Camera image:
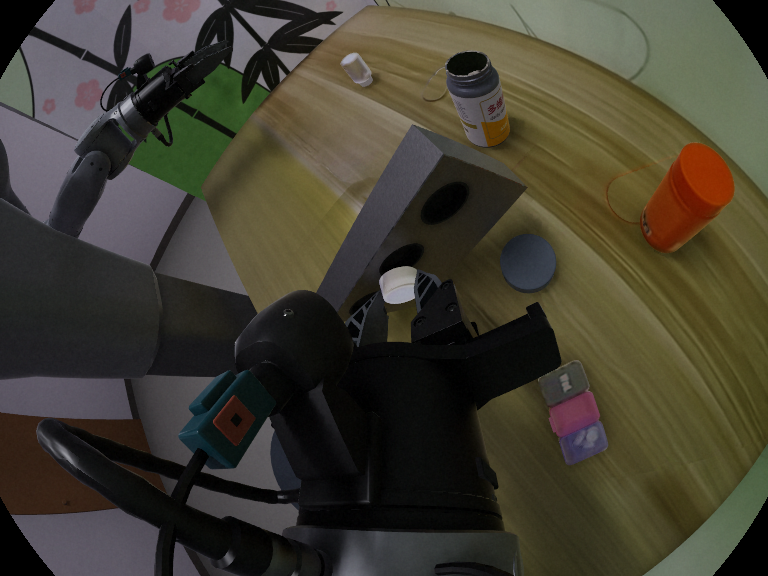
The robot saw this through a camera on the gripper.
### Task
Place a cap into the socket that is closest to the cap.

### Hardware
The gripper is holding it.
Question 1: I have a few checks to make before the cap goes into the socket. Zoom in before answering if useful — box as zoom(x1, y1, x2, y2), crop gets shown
zoom(350, 220, 450, 320)
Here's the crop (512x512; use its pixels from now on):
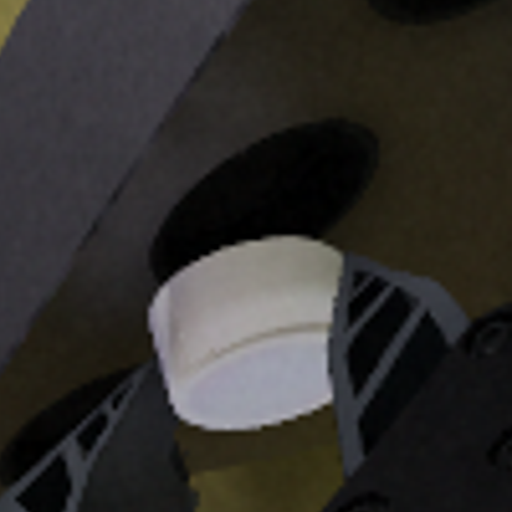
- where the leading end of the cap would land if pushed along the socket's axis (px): (229, 262)
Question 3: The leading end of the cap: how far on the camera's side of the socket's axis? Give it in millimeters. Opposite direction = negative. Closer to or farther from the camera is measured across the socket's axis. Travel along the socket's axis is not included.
-7.6
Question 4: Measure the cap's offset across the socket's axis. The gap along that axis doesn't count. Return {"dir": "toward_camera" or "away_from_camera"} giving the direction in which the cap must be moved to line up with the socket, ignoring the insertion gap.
{"dir": "toward_camera"}
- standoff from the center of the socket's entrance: 5.1 mm
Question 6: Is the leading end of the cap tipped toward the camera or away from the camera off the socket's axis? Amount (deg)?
away, 5.1 degrees
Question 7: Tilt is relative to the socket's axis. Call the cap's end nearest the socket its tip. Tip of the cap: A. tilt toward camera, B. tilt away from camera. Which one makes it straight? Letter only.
A
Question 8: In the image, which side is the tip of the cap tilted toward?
Right
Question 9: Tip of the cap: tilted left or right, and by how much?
Right by 12.2°
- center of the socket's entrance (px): (267, 209)
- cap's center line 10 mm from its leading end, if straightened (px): (282, 350)
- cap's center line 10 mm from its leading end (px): (266, 355)
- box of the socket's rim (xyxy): [162, 129, 367, 283]
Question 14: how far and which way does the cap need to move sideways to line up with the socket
8.1 mm right
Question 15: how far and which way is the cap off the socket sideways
8.1 mm left
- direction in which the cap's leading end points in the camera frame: [-0.24, -0.86, 0.46]
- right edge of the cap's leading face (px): (342, 255)
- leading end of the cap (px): (247, 291)
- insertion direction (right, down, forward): [-0.45, -0.79, 0.41]
